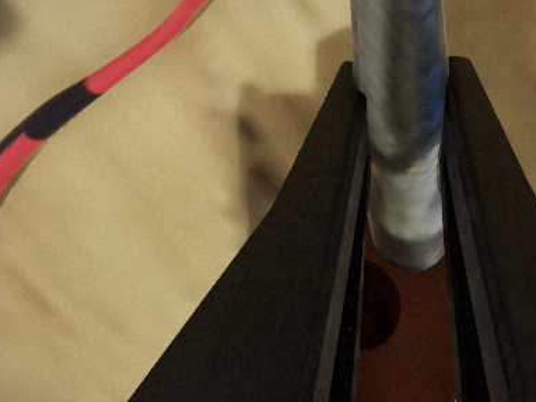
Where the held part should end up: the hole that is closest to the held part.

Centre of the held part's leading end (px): (411, 226)
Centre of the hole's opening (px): (358, 300)
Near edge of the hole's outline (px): (346, 347)
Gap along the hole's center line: 2.6 cm
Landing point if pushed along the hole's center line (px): (389, 316)

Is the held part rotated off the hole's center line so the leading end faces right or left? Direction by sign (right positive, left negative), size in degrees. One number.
+10

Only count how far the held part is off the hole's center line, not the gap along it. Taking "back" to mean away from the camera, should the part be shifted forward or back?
back

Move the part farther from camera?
Yes

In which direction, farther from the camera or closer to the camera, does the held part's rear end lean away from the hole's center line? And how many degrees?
Closer, 16°
